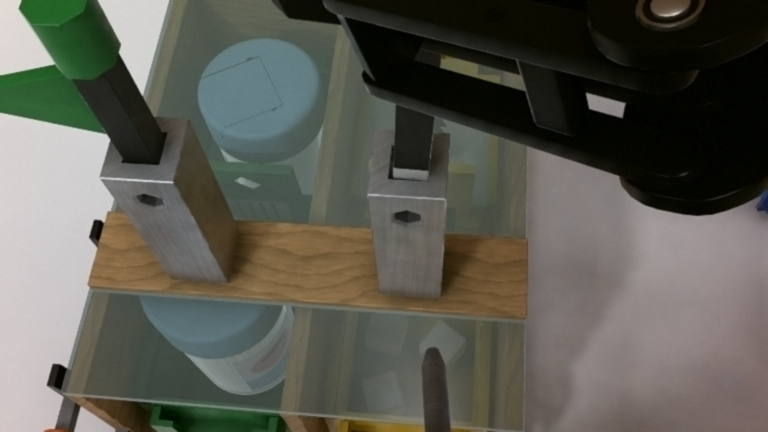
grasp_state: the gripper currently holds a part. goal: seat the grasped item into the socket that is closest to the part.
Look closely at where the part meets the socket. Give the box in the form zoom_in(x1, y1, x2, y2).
zoom_in(280, 92, 620, 432)
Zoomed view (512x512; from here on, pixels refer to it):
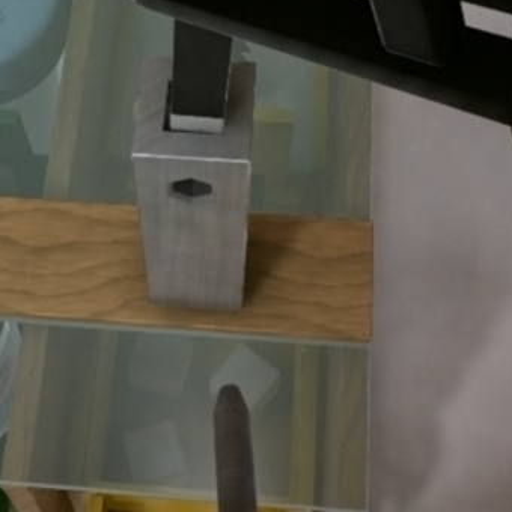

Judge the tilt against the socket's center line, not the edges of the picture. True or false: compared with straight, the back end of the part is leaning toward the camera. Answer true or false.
true

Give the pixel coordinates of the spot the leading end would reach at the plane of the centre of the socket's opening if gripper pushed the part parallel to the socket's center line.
(242, 199)

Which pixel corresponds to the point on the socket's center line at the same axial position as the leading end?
(174, 380)

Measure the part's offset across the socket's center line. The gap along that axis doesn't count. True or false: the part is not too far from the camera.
False

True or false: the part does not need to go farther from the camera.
True

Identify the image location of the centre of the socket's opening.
(191, 190)

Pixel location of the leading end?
(229, 388)

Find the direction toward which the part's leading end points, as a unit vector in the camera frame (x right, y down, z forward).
[-0.01, -0.70, 0.71]

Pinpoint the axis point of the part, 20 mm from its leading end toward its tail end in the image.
(236, 497)

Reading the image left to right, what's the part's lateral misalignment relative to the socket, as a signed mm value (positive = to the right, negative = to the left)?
+9.0 mm

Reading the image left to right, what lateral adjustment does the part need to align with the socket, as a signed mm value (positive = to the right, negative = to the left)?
-9.0 mm
